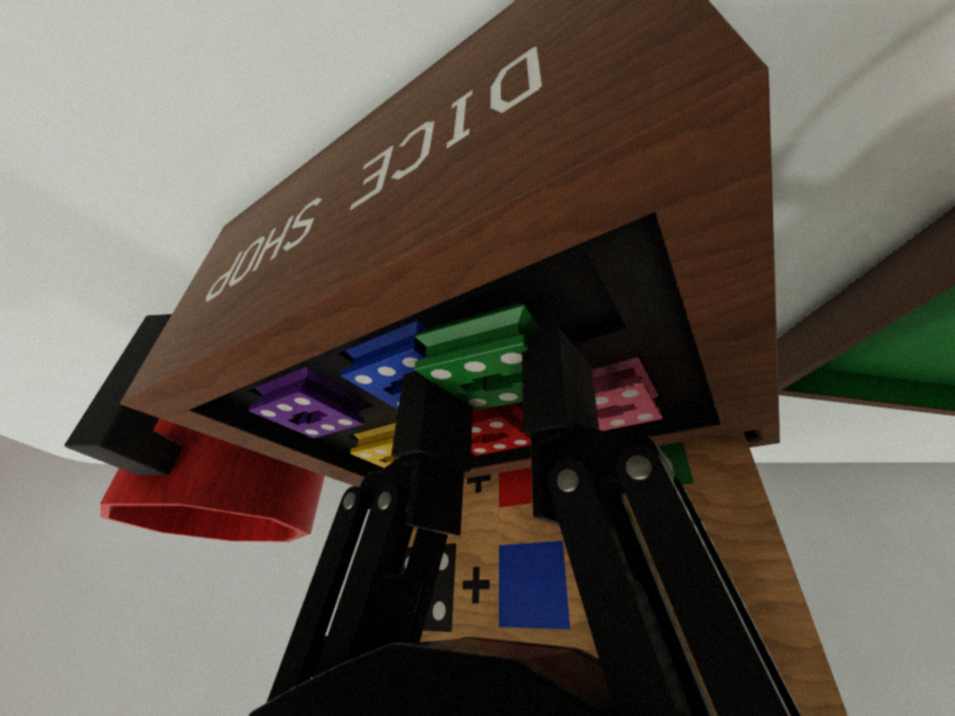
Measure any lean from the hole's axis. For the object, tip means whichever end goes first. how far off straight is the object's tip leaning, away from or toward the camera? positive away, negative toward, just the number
-4°
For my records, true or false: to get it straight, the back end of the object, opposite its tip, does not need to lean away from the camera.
True
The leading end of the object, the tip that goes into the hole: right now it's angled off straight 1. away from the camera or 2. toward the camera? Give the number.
2
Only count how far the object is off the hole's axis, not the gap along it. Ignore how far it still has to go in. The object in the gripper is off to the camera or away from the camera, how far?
Away from the camera, 3 mm.
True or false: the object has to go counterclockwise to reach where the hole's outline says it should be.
True.
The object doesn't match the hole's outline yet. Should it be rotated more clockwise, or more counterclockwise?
It should be rotated more counterclockwise.
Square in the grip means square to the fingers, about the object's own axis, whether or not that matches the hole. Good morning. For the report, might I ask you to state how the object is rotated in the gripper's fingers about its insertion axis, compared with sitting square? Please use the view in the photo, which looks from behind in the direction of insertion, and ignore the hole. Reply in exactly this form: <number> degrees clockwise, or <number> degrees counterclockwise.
5 degrees clockwise
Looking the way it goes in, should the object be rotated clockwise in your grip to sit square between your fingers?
No
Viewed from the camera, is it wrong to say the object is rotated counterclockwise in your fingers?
Yes
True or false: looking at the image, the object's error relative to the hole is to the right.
False
